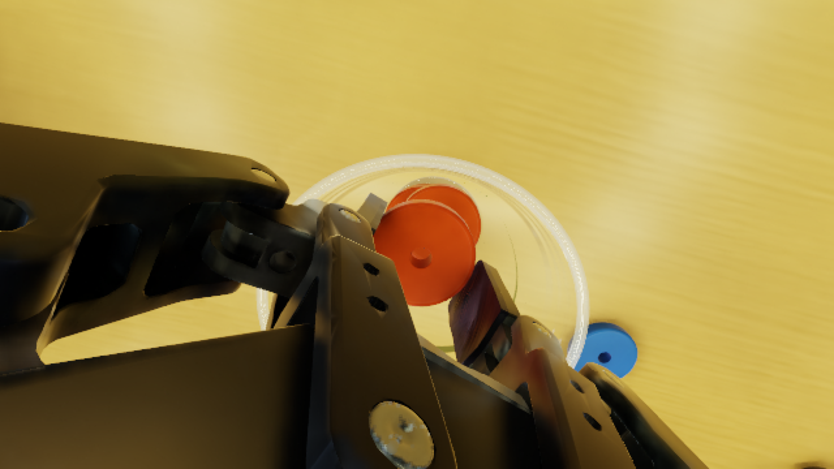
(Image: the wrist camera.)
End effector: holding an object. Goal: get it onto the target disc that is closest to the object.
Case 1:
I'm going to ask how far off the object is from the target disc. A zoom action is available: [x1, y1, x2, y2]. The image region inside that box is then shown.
[360, 140, 580, 360]
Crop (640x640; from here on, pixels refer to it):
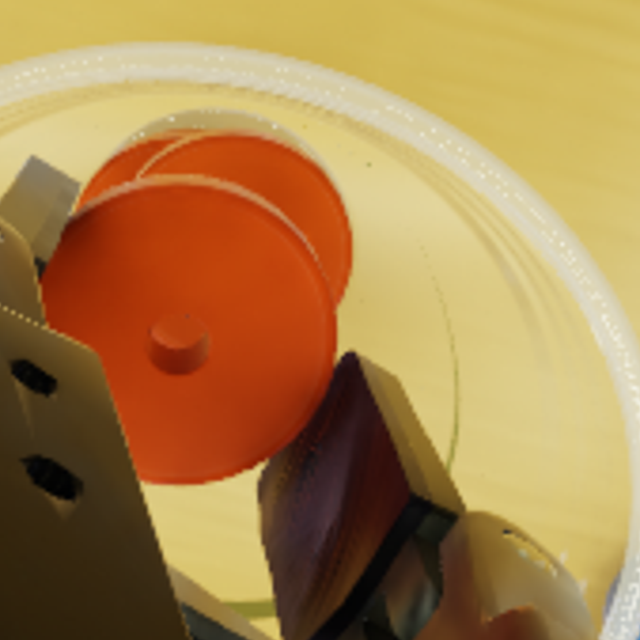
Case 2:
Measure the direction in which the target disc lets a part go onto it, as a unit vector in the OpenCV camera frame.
[0.08, -0.31, 0.95]
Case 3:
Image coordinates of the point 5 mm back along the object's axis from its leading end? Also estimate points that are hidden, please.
(177, 333)
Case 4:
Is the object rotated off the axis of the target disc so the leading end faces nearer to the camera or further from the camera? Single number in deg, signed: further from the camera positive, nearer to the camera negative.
2.1
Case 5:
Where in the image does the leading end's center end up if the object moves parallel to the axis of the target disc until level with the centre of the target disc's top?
(193, 243)
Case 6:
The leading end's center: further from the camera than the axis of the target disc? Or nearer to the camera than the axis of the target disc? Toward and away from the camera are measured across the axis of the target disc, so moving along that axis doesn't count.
nearer
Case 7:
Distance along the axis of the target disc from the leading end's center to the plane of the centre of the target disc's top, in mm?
35 mm
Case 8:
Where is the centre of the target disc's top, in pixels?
(231, 257)
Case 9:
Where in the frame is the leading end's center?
(177, 320)
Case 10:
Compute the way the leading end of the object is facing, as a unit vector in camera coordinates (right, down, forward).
[0.00, -0.28, 0.96]
